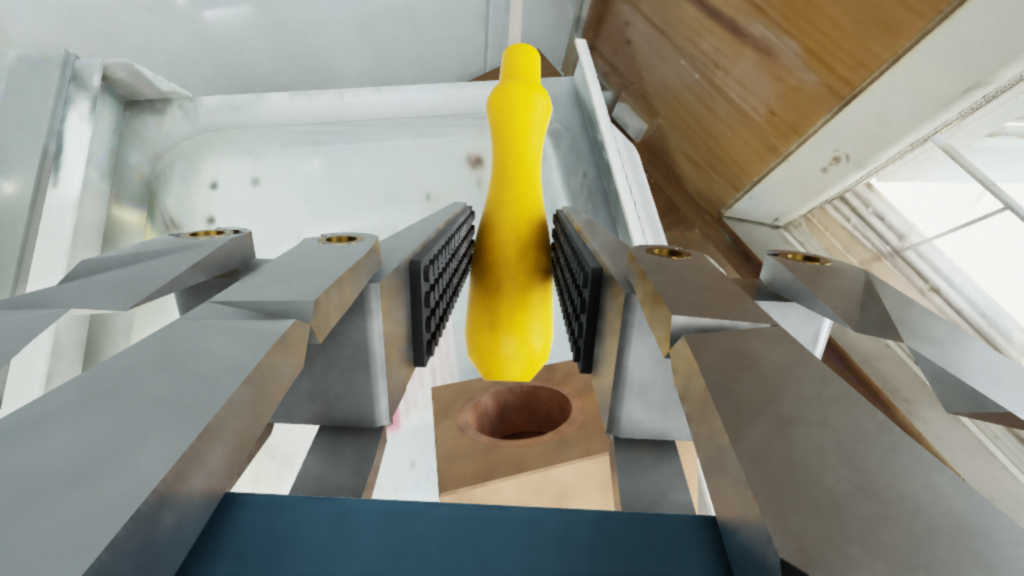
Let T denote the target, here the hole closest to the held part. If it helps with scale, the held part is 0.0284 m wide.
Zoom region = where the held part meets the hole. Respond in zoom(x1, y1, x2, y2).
zoom(190, 0, 760, 570)
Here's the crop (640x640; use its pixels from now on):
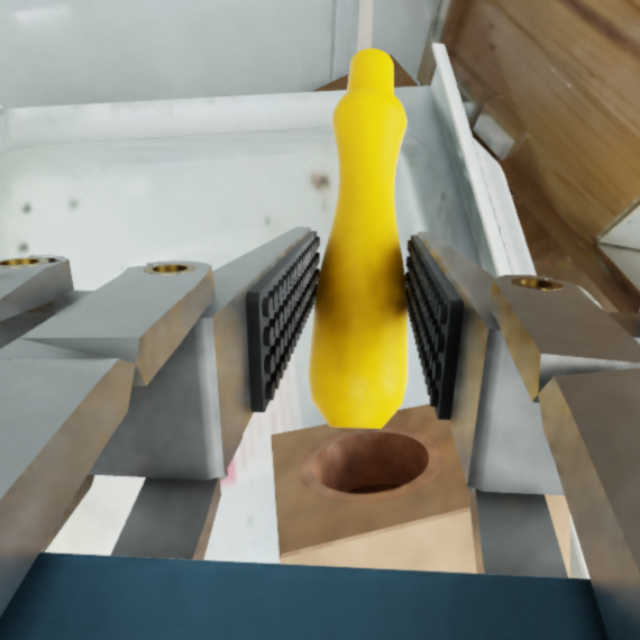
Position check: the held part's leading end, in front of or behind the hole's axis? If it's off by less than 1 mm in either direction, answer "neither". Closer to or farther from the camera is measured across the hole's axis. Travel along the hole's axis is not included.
in front
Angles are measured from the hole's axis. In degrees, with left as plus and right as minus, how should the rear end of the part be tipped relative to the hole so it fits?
+8°
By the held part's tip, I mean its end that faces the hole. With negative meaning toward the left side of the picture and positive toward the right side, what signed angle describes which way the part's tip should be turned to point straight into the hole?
+8°
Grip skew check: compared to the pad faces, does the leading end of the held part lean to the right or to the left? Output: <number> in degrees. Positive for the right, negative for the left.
1
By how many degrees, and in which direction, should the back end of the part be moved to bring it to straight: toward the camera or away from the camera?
27°, toward the camera
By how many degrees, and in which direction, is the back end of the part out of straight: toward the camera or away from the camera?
27°, away from the camera
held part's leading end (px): (355, 428)
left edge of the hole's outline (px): (312, 466)
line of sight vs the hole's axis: 61 degrees
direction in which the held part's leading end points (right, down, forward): [-0.03, 0.97, -0.25]
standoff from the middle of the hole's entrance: 11.0 mm
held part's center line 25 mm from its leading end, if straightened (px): (345, 341)
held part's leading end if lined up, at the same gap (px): (366, 423)
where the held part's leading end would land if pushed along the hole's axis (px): (360, 463)
